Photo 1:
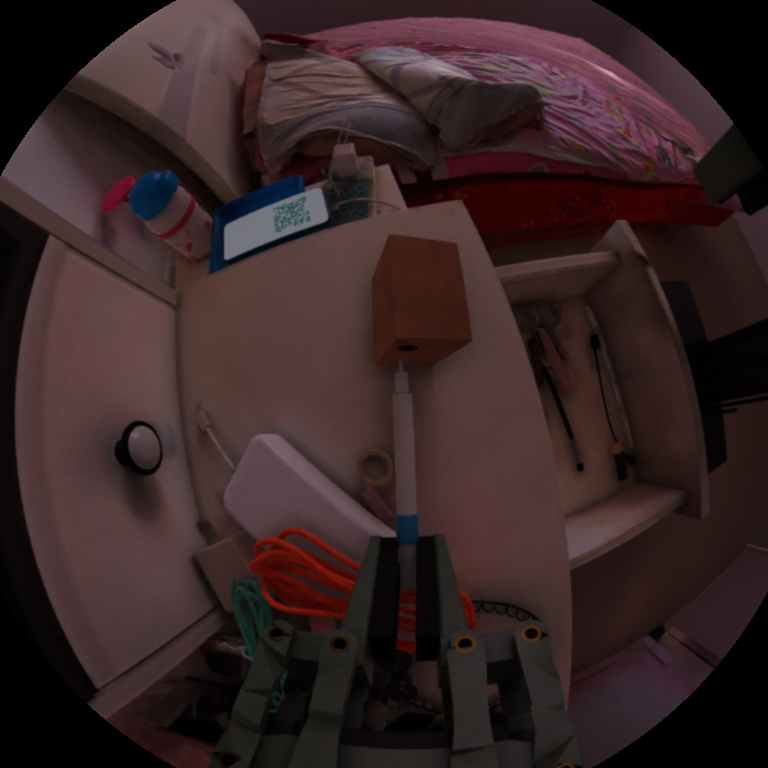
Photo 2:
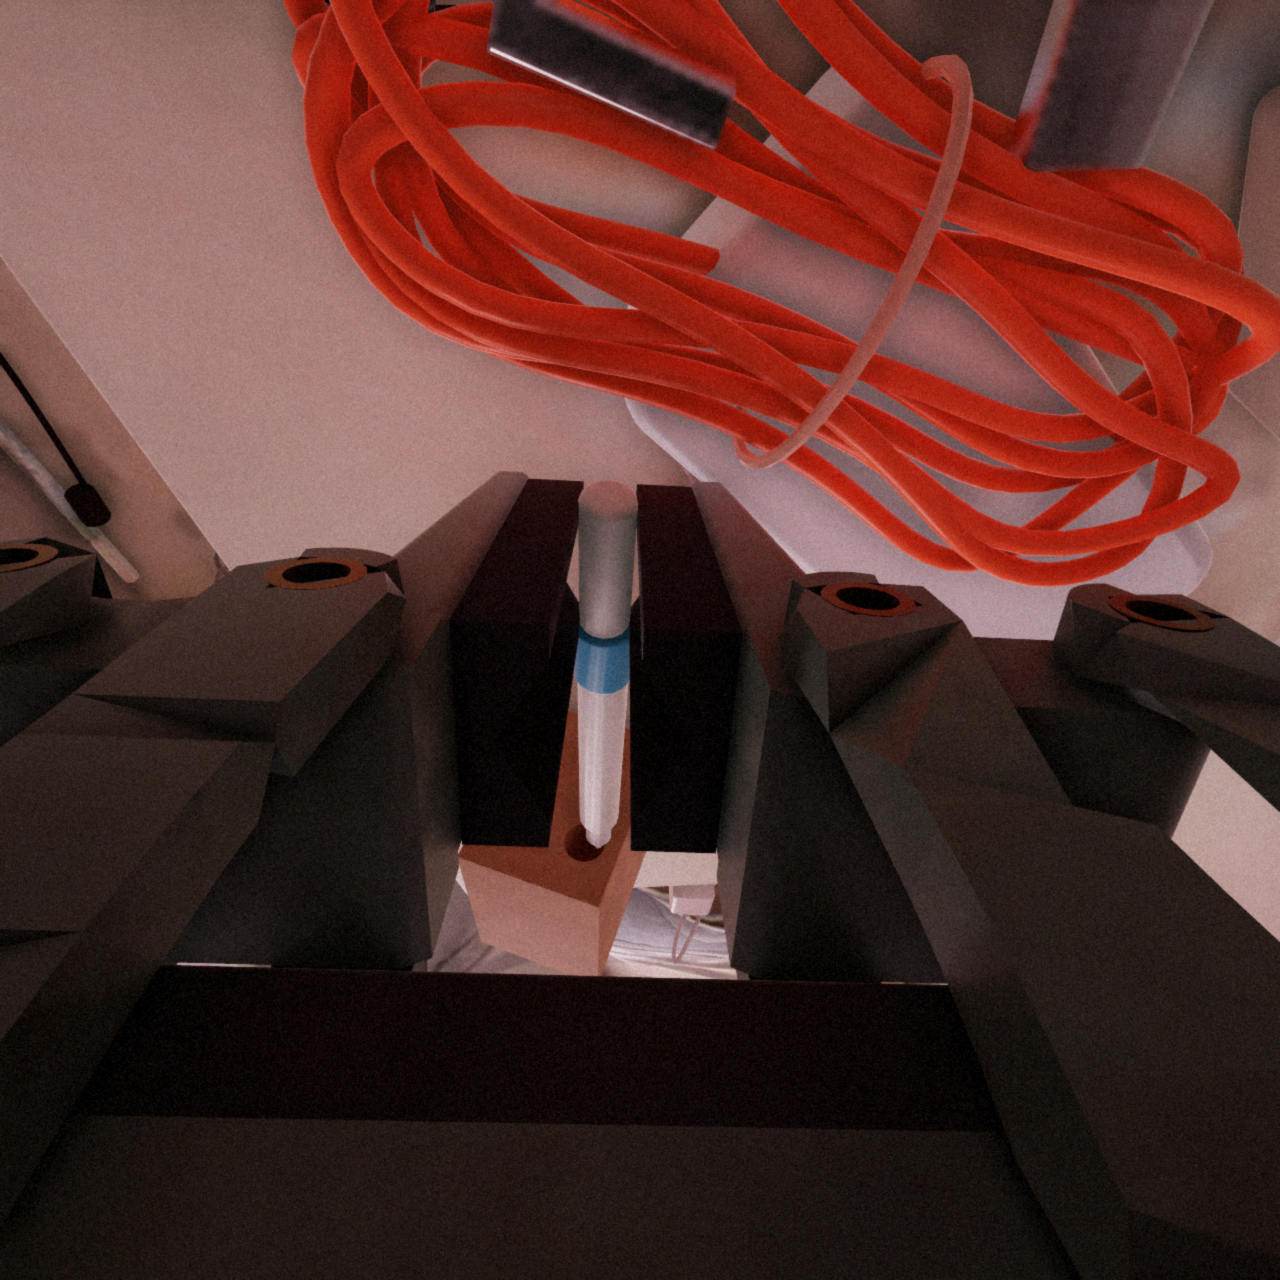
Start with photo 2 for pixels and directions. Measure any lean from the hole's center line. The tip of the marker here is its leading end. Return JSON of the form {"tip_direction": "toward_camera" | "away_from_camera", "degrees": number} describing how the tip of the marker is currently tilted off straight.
{"tip_direction": "away_from_camera", "degrees": 3.5}

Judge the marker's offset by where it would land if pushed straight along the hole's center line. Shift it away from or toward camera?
Away

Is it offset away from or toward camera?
Toward

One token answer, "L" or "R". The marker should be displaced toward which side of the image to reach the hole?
L

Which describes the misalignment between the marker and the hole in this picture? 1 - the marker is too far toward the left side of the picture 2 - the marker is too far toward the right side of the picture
2
